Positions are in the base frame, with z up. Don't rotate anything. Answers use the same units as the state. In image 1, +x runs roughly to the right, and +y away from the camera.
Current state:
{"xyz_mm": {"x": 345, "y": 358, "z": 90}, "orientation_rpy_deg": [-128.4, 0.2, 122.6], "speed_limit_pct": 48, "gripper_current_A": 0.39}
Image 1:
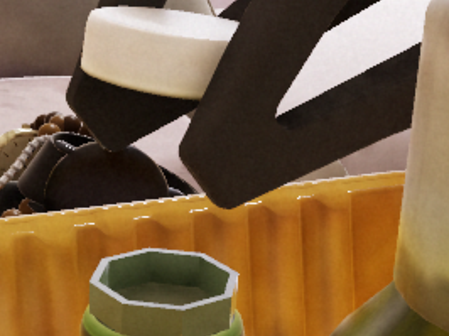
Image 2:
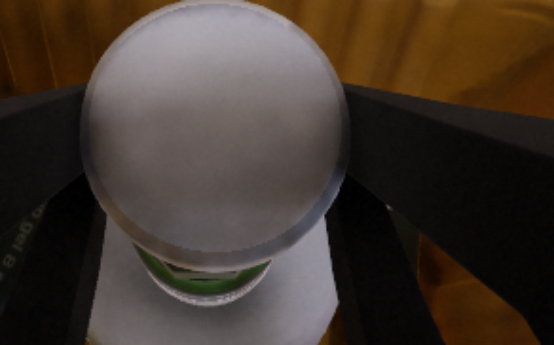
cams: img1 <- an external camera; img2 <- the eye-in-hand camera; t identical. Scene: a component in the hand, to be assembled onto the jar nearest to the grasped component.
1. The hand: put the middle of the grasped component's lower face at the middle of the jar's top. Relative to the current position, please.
{"x": -1, "y": -3, "z": -34}
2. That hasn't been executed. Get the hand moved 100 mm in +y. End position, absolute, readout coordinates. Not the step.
{"x": 345, "y": 458, "z": 90}
